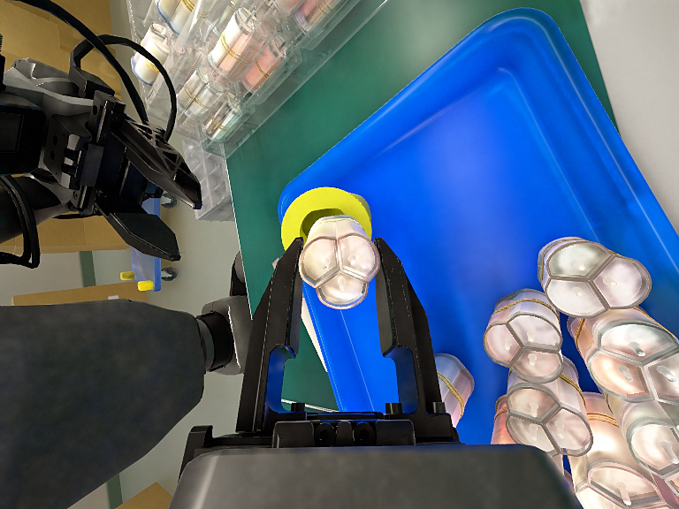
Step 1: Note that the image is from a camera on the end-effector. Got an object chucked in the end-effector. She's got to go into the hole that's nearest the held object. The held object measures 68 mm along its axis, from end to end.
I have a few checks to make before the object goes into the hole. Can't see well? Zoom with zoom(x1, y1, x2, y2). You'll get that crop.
zoom(280, 180, 400, 300)
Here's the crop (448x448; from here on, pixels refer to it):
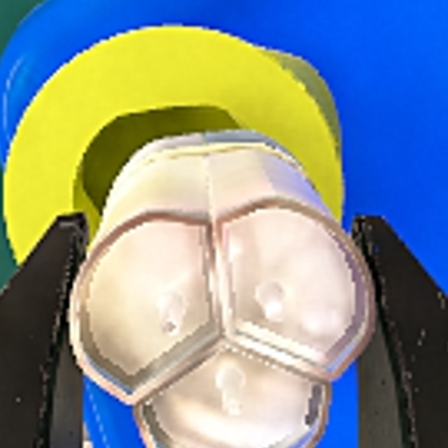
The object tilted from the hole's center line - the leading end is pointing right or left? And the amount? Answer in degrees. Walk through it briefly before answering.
Leading end at (213, 232)
50 mm back along its center line: (221, 306)
If it were straight, that would be at (248, 309)
The difference has a component of 26.9 px left
At about 7.89 px/mm, that's 26.9 / 7.89 = 3.4 mm
Its rear end leans asin(3.4 / 50) = 4° that way, so its leading end points right
Answer: 4° right
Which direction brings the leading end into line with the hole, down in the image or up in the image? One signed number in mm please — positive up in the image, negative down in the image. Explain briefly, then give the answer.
Leading end at (213, 232), hole at (176, 201)
Gap along the axis ≈ 17.7 mm
Pushed straight in, it lands at (205, 215)
Its miss has a component of 13.7 px down in the image
Scale that way ≈ 5.13 px/mm
Offset = 13.7 / 5.13 = 2.7 mm
Answer: 2.7
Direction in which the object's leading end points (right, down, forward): [-0.03, -0.23, 0.97]
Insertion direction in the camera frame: [-0.10, -0.24, 0.97]
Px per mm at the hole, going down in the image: 5.2
